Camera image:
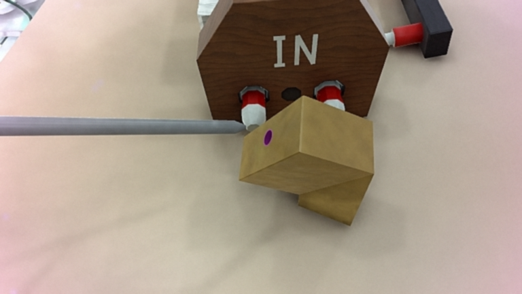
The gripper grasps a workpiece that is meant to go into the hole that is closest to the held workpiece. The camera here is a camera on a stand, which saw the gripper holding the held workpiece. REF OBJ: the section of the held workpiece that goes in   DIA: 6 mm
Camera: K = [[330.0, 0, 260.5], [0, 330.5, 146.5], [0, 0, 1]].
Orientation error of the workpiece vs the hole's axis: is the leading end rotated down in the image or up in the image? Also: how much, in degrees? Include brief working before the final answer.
Leading end at [245, 127]
50 mm back along its center line: [129, 126]
If it were straight, that would be at [130, 91]
The difference has a component of 32.2 px down in the image
At about 2.67 px/mm, that's 32.2 / 2.67 = 12.1 mm
Its tail end leans asin(12.1 / 50) = 14° that way, so its leading end points up in the image
Final answer: up, 14 deg

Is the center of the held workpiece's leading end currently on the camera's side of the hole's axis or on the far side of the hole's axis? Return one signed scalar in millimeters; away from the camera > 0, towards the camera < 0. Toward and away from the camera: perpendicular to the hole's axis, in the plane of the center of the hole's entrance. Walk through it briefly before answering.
Leading end at [245, 127], hole at [268, 137]
Gap along the axis ≈ 8.9 mm
Pushed straight in, it lands at [262, 132]
Its miss has a component of 6.6 px away from the camera
Scale that way ≈ 0.91 px/mm
Offset = 6.6 / 0.91 = 7.3 mm
Final answer: +7.3

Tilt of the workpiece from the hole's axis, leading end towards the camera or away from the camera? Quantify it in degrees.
away, 14 deg
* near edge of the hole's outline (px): [271, 138]
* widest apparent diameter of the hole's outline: 15 px
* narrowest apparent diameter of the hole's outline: 6 px
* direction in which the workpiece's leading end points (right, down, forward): [0.81, -0.03, 0.59]
